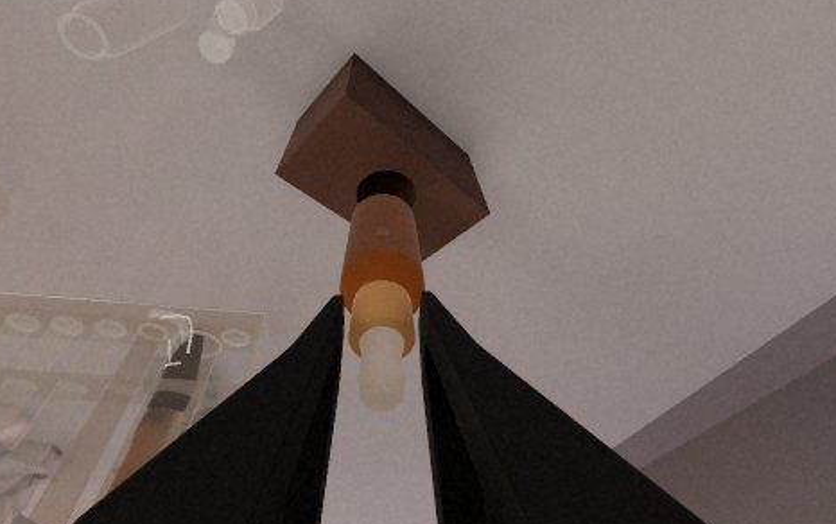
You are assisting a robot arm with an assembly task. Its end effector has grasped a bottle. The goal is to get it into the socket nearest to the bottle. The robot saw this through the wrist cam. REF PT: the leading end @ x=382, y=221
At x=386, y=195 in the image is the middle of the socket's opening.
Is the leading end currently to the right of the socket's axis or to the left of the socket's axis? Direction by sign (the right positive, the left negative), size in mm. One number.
-2

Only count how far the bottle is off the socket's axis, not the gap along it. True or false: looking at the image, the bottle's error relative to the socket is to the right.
False

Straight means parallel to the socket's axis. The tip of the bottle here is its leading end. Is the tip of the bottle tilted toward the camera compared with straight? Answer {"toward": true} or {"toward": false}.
{"toward": false}

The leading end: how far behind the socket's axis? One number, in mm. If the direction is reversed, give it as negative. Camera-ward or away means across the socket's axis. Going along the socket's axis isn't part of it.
0
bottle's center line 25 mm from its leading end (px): x=382, y=253
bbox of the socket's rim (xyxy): [356, 170, 416, 218]
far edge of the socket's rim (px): x=386, y=218
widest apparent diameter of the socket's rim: 60 px
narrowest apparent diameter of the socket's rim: 48 px
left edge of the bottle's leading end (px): x=351, y=221
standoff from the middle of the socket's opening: 19 mm
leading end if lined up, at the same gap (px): x=386, y=221
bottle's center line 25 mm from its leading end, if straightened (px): x=382, y=264
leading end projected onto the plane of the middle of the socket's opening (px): x=382, y=195
